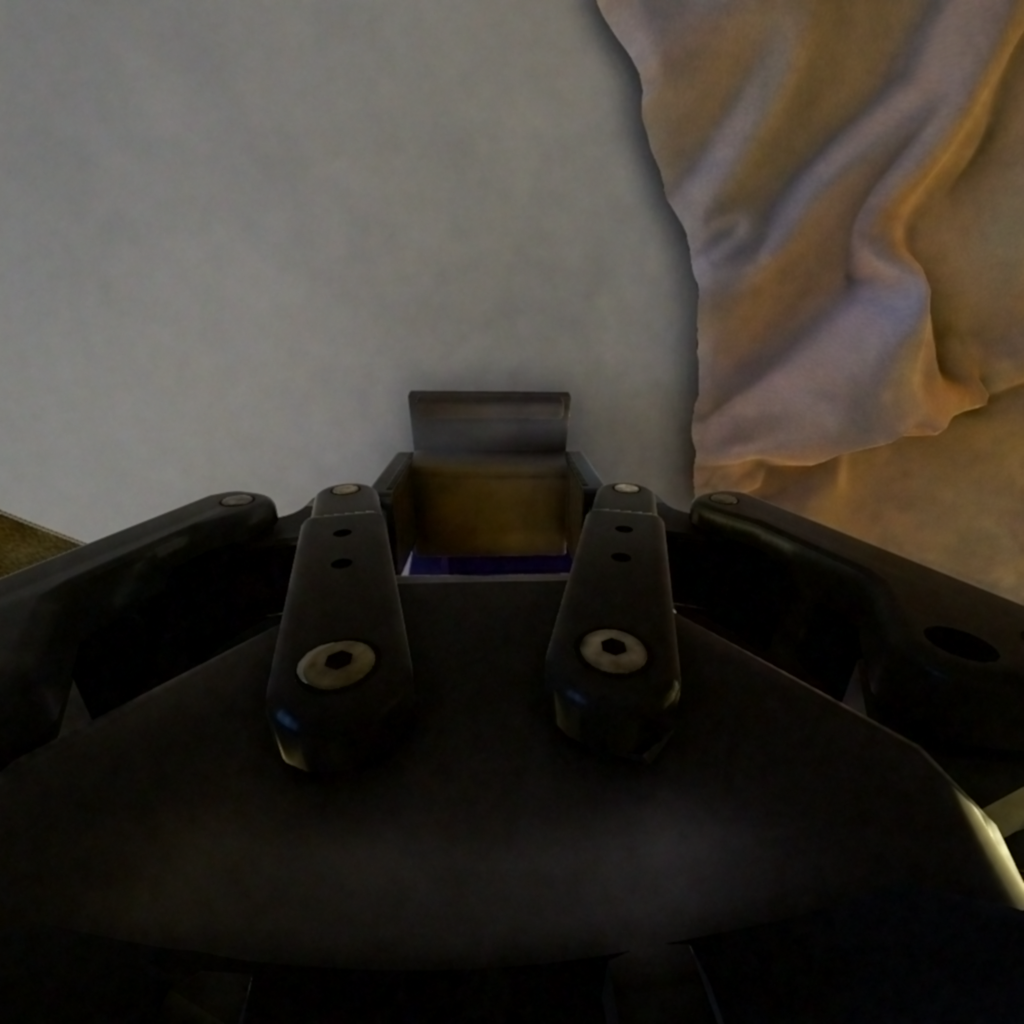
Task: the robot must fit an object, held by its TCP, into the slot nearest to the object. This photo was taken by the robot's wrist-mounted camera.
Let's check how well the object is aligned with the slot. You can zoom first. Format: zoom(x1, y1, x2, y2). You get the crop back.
zoom(280, 320, 640, 680)
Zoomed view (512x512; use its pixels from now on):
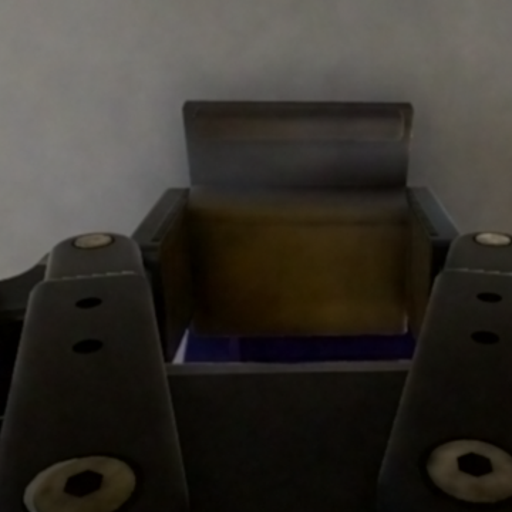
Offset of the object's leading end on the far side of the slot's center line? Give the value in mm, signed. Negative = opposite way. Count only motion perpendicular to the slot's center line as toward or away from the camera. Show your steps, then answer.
Leading end at (299, 308), slot at (333, 324)
Gap along the axis ≈ 3.1 mm
Pushed straight in, it lands at (299, 318)
Its miss has a component of 5.5 px further from the camera
Scale that way ≈ 3.29 px/mm
Offset = 5.5 / 3.29 = 1.7 mm
So: 1.7
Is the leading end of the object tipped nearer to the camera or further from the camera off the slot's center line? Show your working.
Leading end at (299, 308)
30 mm back along its center line: (299, 183)
If it were straight, that would be at (298, 190)
The difference has a component of 8.5 px further from the camera
At about 3.0 px/mm, that's 8.5 / 3.0 = 2.8 mm
Its tail end leans asin(2.8 / 30) = 5° that way, so its leading end points nearer to the camera
So: nearer
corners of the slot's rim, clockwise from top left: (233, 294), (426, 290), (442, 357), (227, 363)
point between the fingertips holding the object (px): (299, 232)
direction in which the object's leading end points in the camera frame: [-0.03, 0.81, 0.58]
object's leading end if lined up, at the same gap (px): (333, 314)
